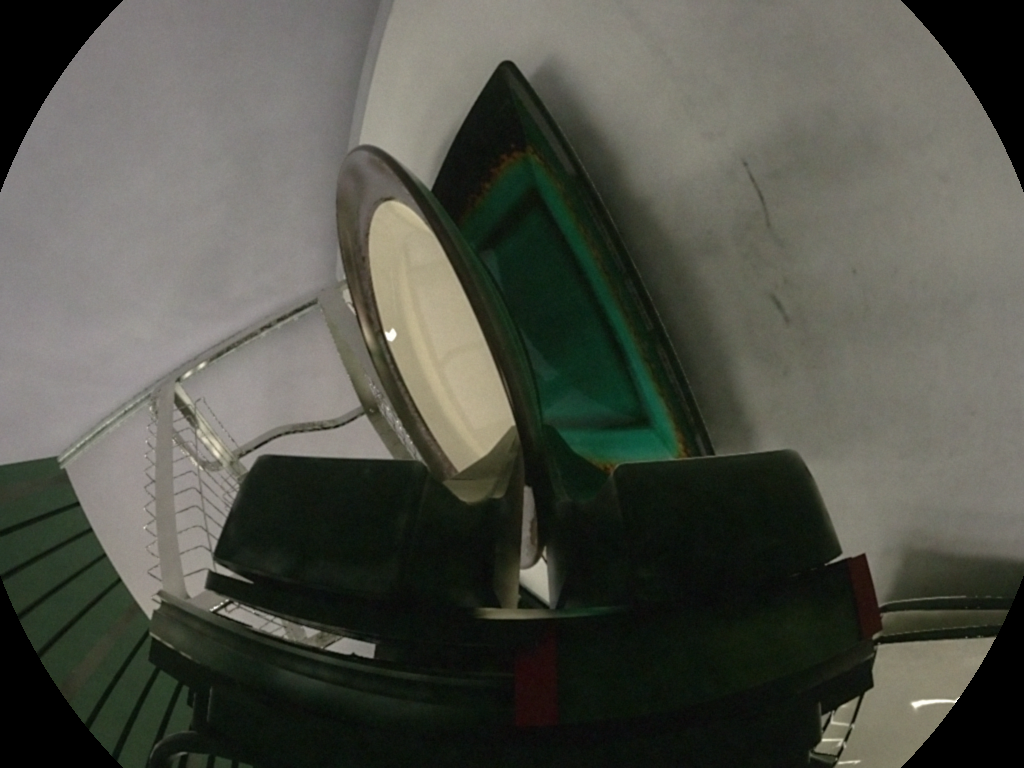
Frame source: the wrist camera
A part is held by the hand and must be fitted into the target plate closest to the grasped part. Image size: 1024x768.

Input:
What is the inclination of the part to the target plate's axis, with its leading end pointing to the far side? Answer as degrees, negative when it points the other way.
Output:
-1
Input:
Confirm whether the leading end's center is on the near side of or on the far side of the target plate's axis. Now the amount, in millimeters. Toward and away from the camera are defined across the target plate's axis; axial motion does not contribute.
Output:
Far side, 6 mm
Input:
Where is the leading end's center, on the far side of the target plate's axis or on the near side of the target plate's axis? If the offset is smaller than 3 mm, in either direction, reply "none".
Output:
Far side
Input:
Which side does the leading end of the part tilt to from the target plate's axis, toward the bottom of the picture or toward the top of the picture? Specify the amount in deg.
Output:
Down, 4°
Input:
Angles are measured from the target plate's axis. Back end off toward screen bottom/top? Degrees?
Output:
Toward screen top, 4°
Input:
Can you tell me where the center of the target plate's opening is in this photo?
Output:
(518, 354)
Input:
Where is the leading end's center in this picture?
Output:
(458, 352)
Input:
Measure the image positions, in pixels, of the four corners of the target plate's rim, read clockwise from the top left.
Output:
(516, 92), (716, 523), (518, 475), (410, 266)
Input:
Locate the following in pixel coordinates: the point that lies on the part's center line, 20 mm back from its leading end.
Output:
(425, 366)
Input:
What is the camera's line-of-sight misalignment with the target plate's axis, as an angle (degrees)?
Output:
62°
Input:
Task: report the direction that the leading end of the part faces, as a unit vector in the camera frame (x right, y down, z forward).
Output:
[0.82, -0.40, 0.42]
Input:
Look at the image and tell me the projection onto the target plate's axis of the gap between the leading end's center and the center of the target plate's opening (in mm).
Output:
29 mm
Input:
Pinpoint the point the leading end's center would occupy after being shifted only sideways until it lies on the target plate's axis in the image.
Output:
(476, 377)
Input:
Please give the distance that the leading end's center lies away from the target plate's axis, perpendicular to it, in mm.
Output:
17 mm
